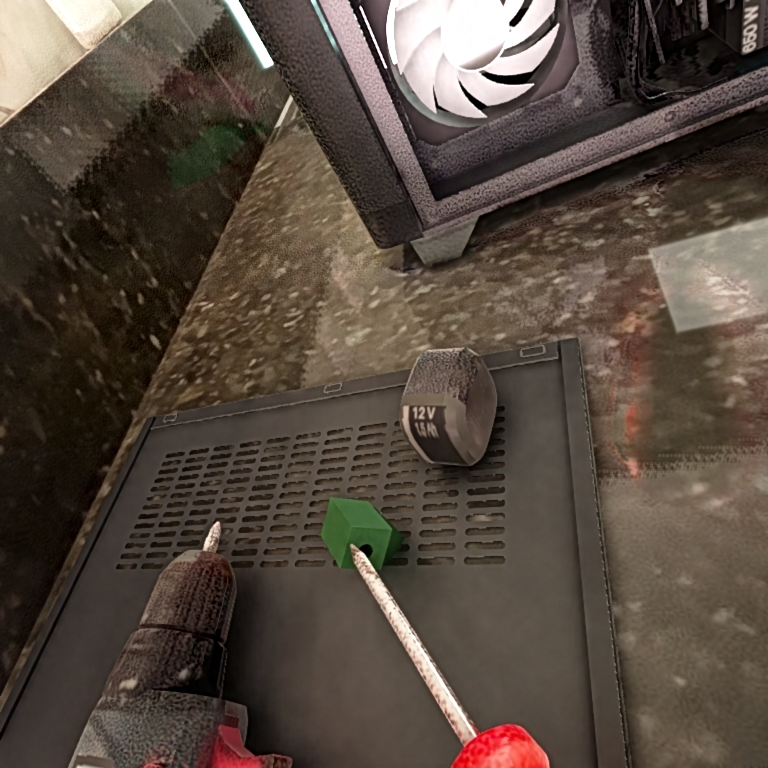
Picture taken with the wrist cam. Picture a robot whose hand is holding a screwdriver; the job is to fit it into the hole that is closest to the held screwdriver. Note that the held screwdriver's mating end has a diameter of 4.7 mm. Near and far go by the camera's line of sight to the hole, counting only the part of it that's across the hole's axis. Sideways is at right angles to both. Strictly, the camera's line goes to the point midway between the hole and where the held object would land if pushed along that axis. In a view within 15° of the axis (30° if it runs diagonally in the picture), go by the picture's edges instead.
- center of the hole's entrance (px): (365, 551)
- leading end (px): (351, 545)
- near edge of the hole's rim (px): (361, 546)
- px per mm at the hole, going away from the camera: 2.1
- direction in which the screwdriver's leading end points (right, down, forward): [-0.39, -0.27, 0.88]
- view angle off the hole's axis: 36°
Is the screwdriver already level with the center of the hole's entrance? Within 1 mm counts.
no
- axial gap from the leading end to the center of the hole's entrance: 4 mm
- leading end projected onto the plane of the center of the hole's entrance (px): (347, 540)
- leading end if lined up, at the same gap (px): (368, 556)
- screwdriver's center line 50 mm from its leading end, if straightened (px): (406, 627)
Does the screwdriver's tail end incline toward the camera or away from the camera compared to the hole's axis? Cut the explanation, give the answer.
away
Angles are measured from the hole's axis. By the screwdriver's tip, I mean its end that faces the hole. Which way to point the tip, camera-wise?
Away from the camera.
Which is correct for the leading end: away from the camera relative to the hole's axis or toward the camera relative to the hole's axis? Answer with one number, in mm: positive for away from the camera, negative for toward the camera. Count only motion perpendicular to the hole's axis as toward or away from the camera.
-9
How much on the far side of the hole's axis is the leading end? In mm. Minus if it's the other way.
-9
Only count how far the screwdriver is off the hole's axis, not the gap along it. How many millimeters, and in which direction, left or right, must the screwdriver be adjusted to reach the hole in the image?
3 mm, right
